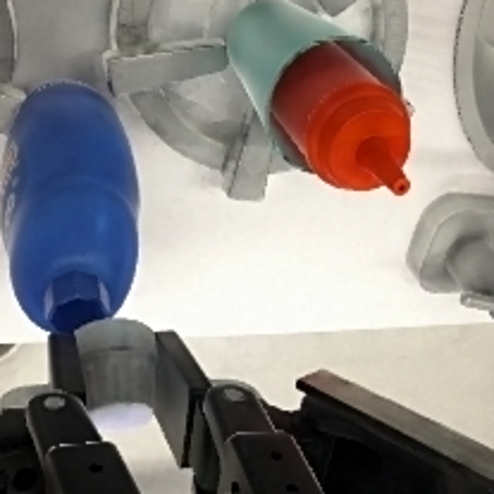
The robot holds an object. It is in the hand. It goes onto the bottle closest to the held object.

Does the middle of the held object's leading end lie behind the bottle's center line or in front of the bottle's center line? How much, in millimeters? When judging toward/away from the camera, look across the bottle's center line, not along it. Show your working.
Leading end at x=111, y=341, bottle at x=78, y=319
Gap along the axis ≈ 13.9 mm
Pushed straight on, it lands at x=106, y=307
Its miss has a component of 8.2 px toward the viewer
Scale that way ≈ 2.51 px/mm
Offset = 8.2 / 2.51 = 3.3 mm
Final answer: In front, 3.3 mm
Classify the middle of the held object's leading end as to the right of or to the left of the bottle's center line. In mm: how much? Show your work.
Leading end at x=111, y=341, bottle at x=78, y=319
Gap along the axis ≈ 13.9 mm
Pushed straight on, it lands at x=106, y=307
Its miss has a component of 29.9 px to the right
Scale that way ≈ 3.38 px/mm
Offset = 29.9 / 3.38 = 8.8 mm
Final answer: Right, 8.8 mm
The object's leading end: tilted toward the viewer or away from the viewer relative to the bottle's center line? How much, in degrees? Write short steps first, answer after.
Leading end at x=111, y=341
20 mm back along its center line: x=118, y=406
If it were straight, that would be at x=118, y=395
The difference has a component of 12.4 px away from the viewer
At about 2.46 px/mm, that's 12.4 / 2.46 = 5.0 mm
Its tail end leans asin(5.0 / 20) = 14° that way, so its leading end points toward the viewer
Final answer: Toward, 14 deg
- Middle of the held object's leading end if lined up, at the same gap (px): x=80, y=352
